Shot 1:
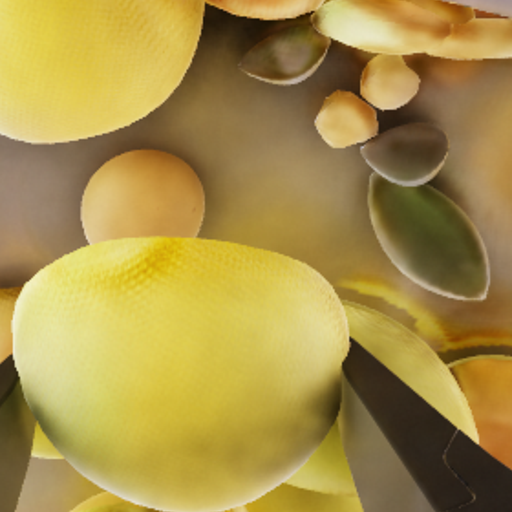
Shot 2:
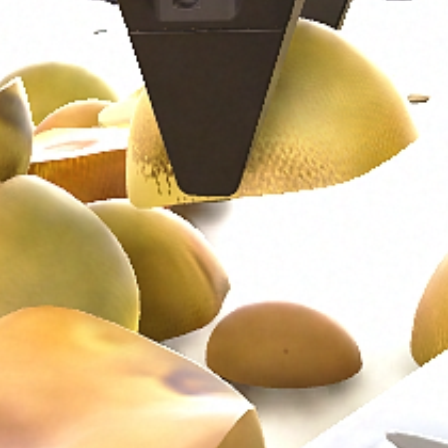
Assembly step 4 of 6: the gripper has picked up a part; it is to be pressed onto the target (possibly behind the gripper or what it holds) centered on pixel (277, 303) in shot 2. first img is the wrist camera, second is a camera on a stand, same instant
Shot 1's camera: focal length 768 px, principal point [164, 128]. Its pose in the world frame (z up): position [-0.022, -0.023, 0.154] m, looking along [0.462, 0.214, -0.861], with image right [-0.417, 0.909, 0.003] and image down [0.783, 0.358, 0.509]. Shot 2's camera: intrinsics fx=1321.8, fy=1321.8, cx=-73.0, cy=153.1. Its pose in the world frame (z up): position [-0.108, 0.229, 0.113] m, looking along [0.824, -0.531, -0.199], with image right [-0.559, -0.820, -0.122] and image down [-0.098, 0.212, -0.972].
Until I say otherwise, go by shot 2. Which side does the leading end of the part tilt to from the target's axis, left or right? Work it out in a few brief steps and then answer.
Leading end at [269, 170]
10 mm back along its center line: [260, 123]
If it were straight, that would be at [265, 123]
The difference has a component of 5.7 px left
At about 5.0 px/mm, that's 5.7 / 5.0 = 1.1 mm
Its tail end leans asin(1.1 / 10) = 6° that way, so its leading end points right
=> right

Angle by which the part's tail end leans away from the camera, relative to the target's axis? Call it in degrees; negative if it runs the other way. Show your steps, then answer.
If it were straight, the part would be seen about 76° from end-on
It's seen about 79° from end-on
Its tail end leans 79 - 76 = 3° away from the camera, so its leading end points towards the camera
=> 3

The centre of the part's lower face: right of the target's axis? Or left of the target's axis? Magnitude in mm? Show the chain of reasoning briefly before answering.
Leading end at [269, 170], target at [277, 303]
Gap along the axis ≈ 32.0 mm
Pushed straight on, it lands at [279, 316]
Its miss has a component of 1.9 px right
Scale that way ≈ 4.79 px/mm
Offset = 1.9 / 4.79 = 0.4 mm
=> right, 0.4 mm

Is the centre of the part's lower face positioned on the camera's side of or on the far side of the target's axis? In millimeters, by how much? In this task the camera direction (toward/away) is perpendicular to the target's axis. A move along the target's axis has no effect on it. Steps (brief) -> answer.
Shot 2: leading end at [269, 170], target at [277, 303]
Shot 1: leading end at [177, 335], target at [141, 243]
Let g be the gap along the axis, d the offset away from shot 2's camera, and s the offset to the right in shot 2
s ≈ 0.4 mm
In shot 2 it looks 27.5 mm out along the axis: 0.94 g + 0.33 d = 27.5
In shot 1 it looks 7.7 mm across the axis (right is positive): -0.94 d - 0.35 s = 7.7
Solving: g = 32.2 mm, d = -8.3 mm
=> camera's side, 8.3 mm

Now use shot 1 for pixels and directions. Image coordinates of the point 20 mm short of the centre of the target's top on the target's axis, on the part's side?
[139, 303]

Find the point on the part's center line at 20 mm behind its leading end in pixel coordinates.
[178, 430]

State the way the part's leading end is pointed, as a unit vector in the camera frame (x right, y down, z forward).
[0.01, -0.61, 0.79]

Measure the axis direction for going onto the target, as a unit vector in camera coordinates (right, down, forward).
[0.00, -0.51, 0.86]

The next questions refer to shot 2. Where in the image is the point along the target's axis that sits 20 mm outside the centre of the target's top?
[270, 215]

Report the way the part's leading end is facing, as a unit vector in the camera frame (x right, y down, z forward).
[0.22, 0.97, 0.13]

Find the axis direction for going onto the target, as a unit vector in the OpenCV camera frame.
[0.12, 0.97, 0.20]

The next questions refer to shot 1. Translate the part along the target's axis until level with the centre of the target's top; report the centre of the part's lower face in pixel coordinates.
[175, 233]

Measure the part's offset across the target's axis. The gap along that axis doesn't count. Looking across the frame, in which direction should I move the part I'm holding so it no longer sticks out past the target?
To the left.

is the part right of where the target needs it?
yes
